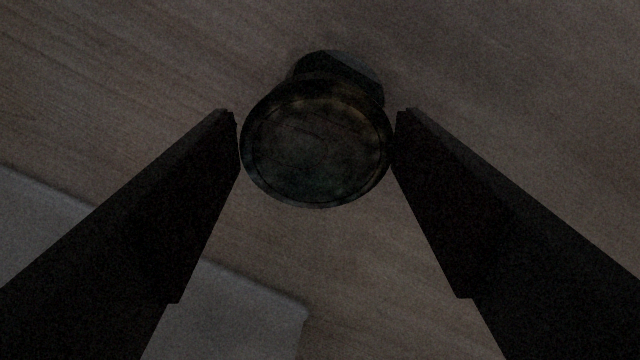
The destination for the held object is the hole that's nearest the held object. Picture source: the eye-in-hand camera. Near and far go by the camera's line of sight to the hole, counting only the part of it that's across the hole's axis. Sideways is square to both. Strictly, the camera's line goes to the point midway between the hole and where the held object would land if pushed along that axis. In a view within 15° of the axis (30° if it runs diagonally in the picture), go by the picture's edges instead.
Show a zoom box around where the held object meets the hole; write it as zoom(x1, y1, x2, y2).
zoom(200, 10, 450, 260)
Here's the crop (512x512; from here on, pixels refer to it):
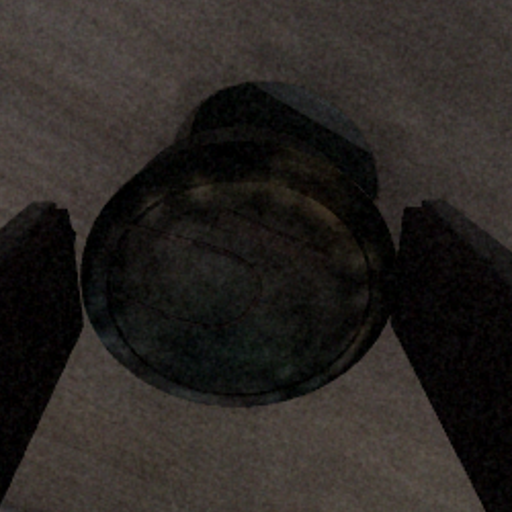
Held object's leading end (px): (240, 247)
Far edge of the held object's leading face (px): (200, 336)
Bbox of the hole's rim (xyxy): [167, 81, 377, 284]
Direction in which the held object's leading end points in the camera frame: [-0.02, -0.64, 0.77]

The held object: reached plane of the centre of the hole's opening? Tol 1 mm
No
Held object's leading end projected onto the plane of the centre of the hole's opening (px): (271, 181)

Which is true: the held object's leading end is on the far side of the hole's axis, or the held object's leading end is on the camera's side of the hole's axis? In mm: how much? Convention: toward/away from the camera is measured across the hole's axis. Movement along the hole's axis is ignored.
2.8 mm to the camera's side

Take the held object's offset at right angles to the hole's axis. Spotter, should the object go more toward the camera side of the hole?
No

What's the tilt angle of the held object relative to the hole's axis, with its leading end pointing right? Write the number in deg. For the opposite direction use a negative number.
-14

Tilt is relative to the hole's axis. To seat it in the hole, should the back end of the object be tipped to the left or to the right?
left
